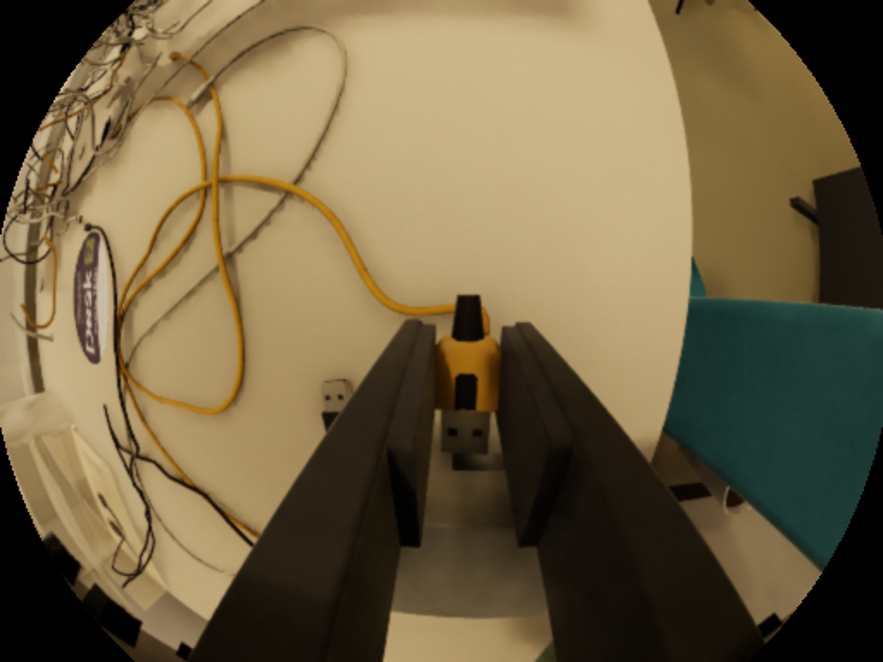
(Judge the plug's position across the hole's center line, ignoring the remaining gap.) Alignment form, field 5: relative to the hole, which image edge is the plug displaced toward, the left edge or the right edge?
Left edge
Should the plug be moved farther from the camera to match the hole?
No
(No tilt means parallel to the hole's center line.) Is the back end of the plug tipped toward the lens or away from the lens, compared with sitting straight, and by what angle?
Toward the lens, 3°
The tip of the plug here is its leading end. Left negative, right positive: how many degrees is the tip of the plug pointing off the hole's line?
-2°
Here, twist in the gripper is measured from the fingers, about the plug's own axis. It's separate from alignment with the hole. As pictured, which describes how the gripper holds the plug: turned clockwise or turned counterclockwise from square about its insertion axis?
It's held turned clockwise from square.
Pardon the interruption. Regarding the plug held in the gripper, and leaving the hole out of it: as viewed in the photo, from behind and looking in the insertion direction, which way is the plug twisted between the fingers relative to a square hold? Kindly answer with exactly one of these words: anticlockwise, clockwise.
clockwise
